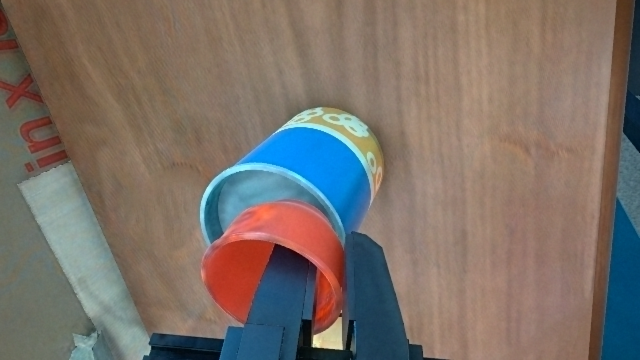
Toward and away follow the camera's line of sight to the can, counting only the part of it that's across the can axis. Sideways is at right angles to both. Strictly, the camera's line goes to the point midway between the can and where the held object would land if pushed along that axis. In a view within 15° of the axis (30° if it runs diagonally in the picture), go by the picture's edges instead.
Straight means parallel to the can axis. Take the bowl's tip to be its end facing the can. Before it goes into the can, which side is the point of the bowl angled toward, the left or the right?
It's angled toward the left.

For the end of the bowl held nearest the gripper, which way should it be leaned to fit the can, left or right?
left

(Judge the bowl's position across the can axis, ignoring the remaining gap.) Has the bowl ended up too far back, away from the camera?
No

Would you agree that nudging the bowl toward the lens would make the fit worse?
Yes

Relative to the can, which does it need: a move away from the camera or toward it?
away

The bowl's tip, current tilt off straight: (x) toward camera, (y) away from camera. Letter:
x

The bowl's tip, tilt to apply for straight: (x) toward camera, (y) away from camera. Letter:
y

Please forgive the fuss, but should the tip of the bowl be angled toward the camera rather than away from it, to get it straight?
No

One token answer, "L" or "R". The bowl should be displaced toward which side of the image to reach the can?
L

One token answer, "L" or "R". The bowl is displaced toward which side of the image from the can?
R
